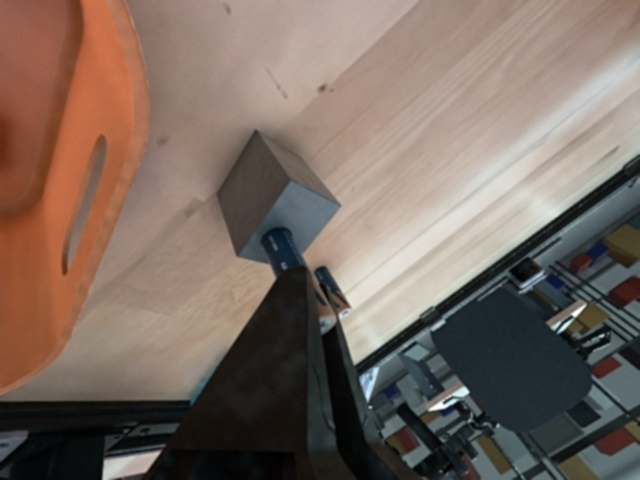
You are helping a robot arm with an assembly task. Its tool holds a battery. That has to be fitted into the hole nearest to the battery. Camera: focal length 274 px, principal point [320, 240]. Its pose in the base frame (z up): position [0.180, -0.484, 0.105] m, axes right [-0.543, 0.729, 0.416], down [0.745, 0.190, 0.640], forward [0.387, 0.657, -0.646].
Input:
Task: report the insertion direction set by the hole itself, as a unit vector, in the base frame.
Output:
[0.00, 0.00, -1.00]
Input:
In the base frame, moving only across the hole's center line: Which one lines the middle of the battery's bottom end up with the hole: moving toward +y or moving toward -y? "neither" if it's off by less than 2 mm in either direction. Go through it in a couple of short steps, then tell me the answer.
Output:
Move to the right ≈ 0.0 mm, along [-0.75, 0.66, 0.00]
Move further from the camera ≈ 1.8 mm, along [0.66, 0.75, 0.00]
y: 0.0 × 0.66 + 1.8 × 0.75 = 1.4 mm
So: neither
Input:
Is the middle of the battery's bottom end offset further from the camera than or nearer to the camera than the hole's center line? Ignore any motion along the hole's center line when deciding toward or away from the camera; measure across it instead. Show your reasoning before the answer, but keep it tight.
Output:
Leading end at [275, 238], hole at [276, 240]
Gap along the axis ≈ 0.6 mm
Pushed straight in, it lands at [275, 237]
Its miss has a component of 2.7 px nearer to the camera
Scale that way ≈ 1.51 px/mm
Offset = 2.7 / 1.51 = 1.8 mm
So: Nearer
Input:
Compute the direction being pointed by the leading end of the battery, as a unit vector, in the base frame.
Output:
[0.00, 0.00, -1.00]
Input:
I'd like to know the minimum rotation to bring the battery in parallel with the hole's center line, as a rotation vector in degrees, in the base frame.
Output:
[0, 0, 0]
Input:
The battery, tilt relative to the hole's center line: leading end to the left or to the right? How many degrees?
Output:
0 degrees
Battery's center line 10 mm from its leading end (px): [282, 253]
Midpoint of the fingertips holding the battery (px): [304, 279]
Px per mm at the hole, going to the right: 2.1
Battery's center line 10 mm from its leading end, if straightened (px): [282, 252]
